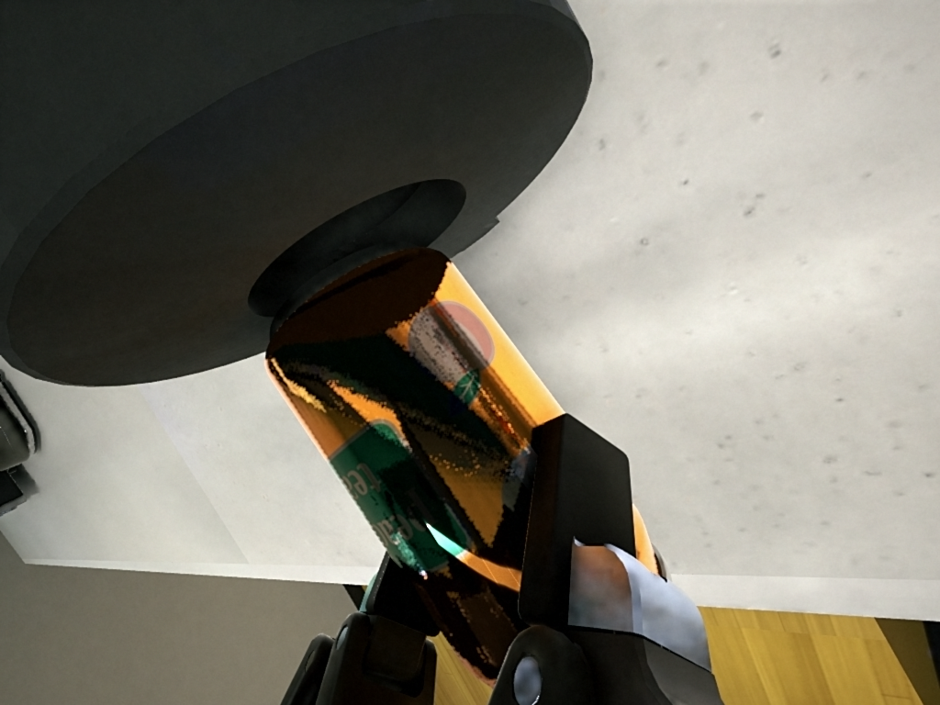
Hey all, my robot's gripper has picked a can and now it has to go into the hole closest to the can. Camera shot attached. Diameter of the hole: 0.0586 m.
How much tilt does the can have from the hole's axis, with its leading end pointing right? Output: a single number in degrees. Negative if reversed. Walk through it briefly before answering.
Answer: Leading end at (352, 298)
50 mm back along its center line: (454, 442)
If it were straight, that would be at (444, 443)
The difference has a component of 10.0 px right
At about 3.54 px/mm, that's 10.0 / 3.54 = 2.8 mm
Its tail end leans asin(2.8 / 50) = 3° that way, so its leading end points left
So: -3
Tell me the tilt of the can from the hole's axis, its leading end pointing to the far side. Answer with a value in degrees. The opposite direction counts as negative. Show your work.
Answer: If it were straight, the can would be seen about 78° from end-on
It's seen about 68° from end-on
Its tail end leans 78 - 68 = 10° to the near side, so its leading end points to the far side
So: 10
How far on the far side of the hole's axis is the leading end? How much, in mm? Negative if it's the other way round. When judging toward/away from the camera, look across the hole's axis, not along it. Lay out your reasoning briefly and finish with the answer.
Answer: Leading end at (352, 298), hole at (367, 256)
Gap along the axis ≈ 4.5 mm
Pushed straight in, it lands at (344, 285)
Its miss has a component of 14.0 px to the far side
Scale that way ≈ 1.03 px/mm
Offset = 14.0 / 1.03 = 13.6 mm
So: 13.6
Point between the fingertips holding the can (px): (501, 457)
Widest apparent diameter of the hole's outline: 246 px
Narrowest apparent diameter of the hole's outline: 77 px
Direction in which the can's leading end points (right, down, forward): [-0.59, -0.80, 0.08]
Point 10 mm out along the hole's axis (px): (388, 290)
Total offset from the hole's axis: 16.4 mm
